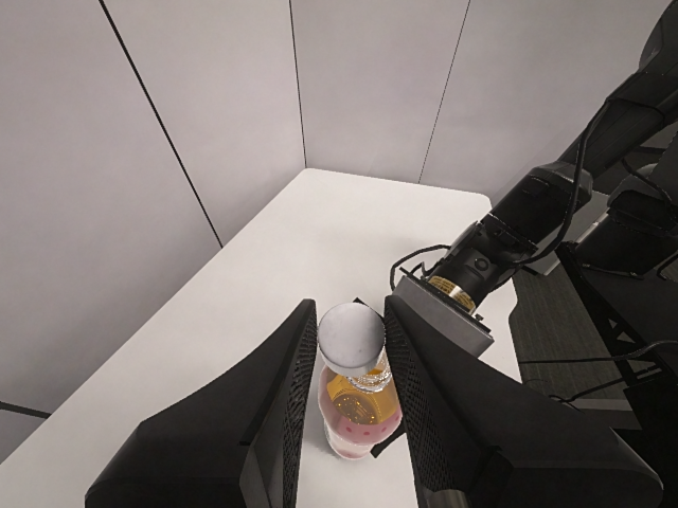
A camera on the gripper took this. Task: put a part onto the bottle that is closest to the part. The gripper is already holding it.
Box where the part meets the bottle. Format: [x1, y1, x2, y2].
[270, 290, 420, 440]
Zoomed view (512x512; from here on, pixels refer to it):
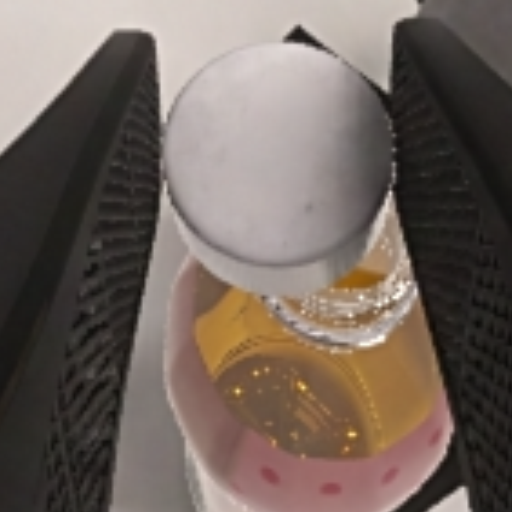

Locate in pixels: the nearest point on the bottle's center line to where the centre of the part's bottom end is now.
(355, 160)

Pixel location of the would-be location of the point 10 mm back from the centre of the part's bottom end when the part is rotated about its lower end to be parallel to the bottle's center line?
(282, 145)

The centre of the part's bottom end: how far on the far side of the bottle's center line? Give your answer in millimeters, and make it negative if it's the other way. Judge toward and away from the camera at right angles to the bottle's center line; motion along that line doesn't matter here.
-5.4

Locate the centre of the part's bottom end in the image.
(278, 179)

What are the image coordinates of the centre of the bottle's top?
(341, 218)

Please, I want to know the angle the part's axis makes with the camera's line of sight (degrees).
23°

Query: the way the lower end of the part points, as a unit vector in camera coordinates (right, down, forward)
[0.07, 0.69, 0.72]

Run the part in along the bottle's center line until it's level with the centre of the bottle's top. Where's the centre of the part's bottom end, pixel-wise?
(273, 235)

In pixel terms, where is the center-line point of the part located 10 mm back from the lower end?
(276, 147)

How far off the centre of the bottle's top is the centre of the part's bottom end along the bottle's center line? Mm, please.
20.6 mm
